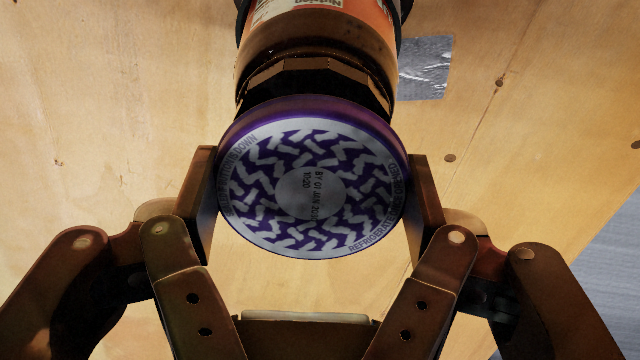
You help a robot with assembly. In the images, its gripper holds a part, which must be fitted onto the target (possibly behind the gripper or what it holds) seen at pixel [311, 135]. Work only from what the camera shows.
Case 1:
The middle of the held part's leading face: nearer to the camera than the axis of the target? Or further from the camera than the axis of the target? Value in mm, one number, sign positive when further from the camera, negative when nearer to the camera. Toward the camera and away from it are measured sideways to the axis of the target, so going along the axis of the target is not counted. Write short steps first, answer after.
Leading end at (311, 177), target at (311, 135)
Gap along the axis ≈ 25.5 mm
Pushed straight on, it lands at (314, 130)
Its miss has a component of 4.8 px nearer to the camera
Scale that way ≈ 2.03 px/mm
Offset = 4.8 / 2.03 = 2.4 mm
Answer: -2.4
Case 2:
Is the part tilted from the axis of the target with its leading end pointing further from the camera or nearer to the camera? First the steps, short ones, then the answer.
Leading end at (311, 177)
10 mm back along its center line: (310, 196)
If it were straight, that would be at (310, 198)
The difference has a component of 1.5 px nearer to the camera
At about 2.07 px/mm, that's 1.5 / 2.07 = 0.7 mm
Its back end leans asin(0.7 / 10) = 4° that way, so its leading end points further from the camera
Answer: Further
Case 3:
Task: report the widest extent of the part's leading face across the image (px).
196 px
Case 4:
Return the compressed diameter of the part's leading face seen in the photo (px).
150 px
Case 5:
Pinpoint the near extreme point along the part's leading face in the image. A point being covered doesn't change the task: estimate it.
(317, 92)
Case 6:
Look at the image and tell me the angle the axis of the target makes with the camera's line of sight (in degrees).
40°
